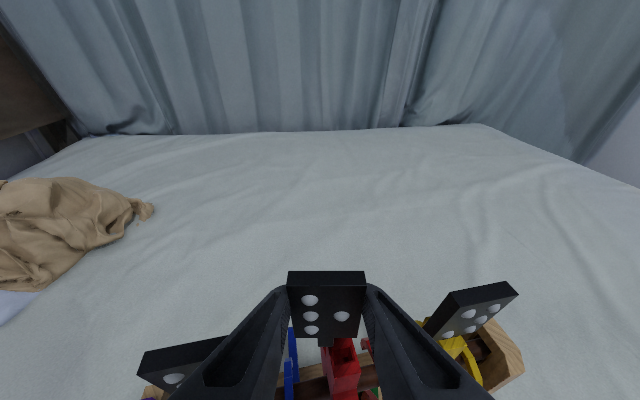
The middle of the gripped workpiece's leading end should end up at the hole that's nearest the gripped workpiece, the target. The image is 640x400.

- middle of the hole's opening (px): [343, 354]
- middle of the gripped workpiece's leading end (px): [325, 343]
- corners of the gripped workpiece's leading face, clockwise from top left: [318, 339], [331, 339], [332, 348], [318, 348]
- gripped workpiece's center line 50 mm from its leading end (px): [326, 288]
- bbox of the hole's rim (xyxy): [332, 345, 354, 364]
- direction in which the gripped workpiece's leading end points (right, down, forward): [0.01, 0.82, 0.57]
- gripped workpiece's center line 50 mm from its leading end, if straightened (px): [327, 289]
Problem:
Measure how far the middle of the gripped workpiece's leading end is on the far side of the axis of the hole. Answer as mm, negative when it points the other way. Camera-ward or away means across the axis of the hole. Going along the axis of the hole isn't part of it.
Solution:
+2.3
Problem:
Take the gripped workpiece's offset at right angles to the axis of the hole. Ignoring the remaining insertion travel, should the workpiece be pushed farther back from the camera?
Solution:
No.
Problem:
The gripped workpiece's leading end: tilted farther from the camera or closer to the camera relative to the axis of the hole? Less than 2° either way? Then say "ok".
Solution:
ok
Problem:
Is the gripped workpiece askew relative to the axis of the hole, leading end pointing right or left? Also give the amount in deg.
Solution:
right, 0.6°
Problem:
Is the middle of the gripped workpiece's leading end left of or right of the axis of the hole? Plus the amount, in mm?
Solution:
left, 9.8 mm
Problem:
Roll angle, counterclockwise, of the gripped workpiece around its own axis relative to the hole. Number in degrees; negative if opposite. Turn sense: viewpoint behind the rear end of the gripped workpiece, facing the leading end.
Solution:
-11.3
